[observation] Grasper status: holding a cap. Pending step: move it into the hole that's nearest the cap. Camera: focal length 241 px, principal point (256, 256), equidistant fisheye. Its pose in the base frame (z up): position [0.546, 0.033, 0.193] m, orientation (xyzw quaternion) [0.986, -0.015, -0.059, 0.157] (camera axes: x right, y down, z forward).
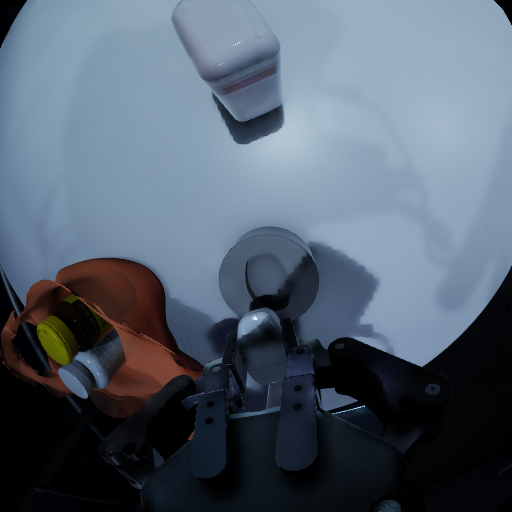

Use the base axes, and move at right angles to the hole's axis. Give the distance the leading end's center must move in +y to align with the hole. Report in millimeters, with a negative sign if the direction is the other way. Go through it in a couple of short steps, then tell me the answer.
Move right ≈ -3.9 mm, along [0.99, -0.14, 0.00]
Move away from the camera ≈ -27.0 mm, along [-0.14, -0.99, 0.00]
y: -3.9 × -0.14 + -27.0 × -0.99 = 27.3 mm
Answer: 27.3
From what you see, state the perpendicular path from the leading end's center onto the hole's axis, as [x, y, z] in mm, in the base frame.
[-0.1, 27.3, 0.0]
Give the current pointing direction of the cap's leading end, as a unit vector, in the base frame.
[-0.01, -0.41, -0.91]
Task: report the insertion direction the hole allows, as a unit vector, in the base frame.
[0.00, 0.00, -1.00]
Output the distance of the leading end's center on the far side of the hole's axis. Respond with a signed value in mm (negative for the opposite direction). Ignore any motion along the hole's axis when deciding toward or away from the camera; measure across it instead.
27.0
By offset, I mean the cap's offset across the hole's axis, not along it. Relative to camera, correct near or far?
Near
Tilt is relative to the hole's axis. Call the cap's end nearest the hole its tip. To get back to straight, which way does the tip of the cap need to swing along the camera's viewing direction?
Toward the camera
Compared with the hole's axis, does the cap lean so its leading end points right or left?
right
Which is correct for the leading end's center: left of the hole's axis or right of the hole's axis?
right
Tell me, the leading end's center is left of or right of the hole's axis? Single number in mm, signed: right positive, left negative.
3.9
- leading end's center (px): (265, 341)
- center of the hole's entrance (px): (268, 284)
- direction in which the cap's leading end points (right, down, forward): [0.12, 0.10, 0.99]
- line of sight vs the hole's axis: 25°
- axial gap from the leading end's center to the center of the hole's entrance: 34.0 mm
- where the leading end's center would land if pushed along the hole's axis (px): (269, 315)
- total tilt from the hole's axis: 24°
